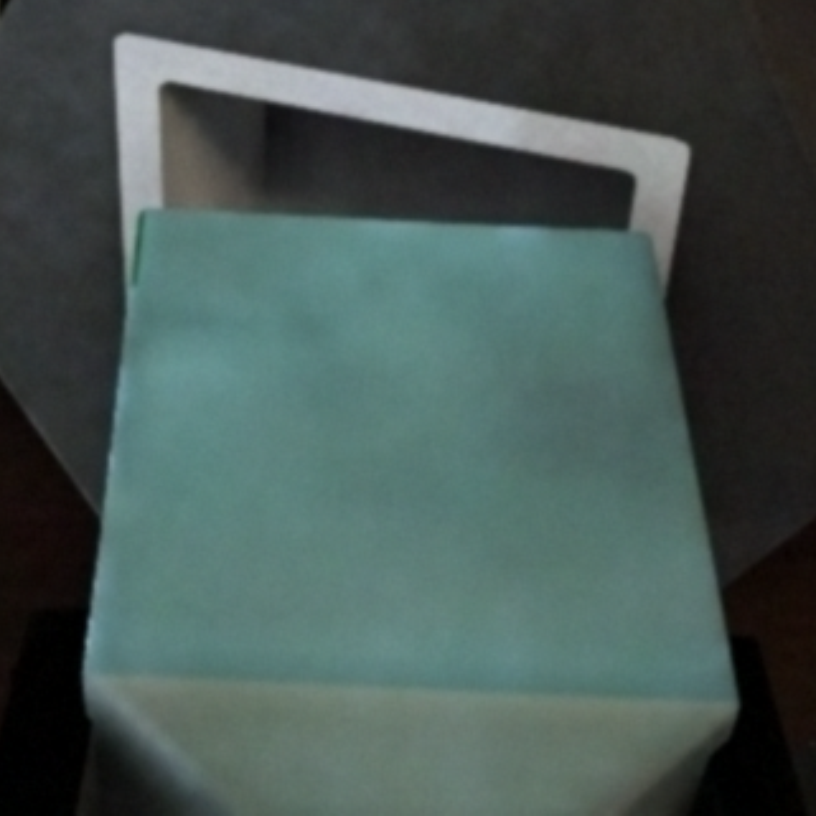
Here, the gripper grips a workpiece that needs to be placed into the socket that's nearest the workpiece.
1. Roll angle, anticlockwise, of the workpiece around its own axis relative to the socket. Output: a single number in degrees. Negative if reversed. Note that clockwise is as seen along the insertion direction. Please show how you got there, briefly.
Across its leading end, its midline runs from (148, 378) to (616, 390)
Matched to the socket, that would run from (148, 382) to (616, 386)
So it's rolled about 1° clockwise
=> -1
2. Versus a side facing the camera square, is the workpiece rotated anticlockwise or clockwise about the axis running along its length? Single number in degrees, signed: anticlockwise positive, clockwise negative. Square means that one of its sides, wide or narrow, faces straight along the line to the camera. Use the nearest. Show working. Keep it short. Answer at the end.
Across its leading end, its midline runs from (148, 378) to (616, 390)
Square to the camera, that would run from (149, 387) to (617, 381)
So it's rolled about 3° clockwise
=> -3
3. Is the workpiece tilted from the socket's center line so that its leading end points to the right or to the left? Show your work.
Leading end at (384, 384)
30 mm back along its center line: (386, 623)
If it were straight, that would be at (300, 588)
The difference has a component of 93.3 px to the right
At about 10.61 px/mm, that's 93.3 / 10.61 = 8.8 mm
Its rear end leans asin(8.8 / 30) = 17° that way, so its leading end points to the left
=> left
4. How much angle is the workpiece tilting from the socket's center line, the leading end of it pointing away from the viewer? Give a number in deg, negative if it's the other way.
-3
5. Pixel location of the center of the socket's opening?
(381, 317)
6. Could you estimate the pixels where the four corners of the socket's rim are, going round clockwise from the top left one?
(157, 79), (638, 168), (583, 531), (169, 440)
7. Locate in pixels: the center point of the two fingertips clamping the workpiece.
(391, 684)
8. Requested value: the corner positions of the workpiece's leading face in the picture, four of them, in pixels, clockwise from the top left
(138, 203), (651, 218), (586, 534), (157, 526)
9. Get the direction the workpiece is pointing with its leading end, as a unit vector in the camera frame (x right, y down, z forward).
[-0.03, -0.68, 0.73]
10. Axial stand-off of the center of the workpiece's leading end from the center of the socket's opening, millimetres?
10.4 mm
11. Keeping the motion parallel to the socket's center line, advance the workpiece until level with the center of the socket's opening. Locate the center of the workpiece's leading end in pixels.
(408, 325)
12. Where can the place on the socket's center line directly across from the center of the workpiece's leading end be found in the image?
(356, 376)
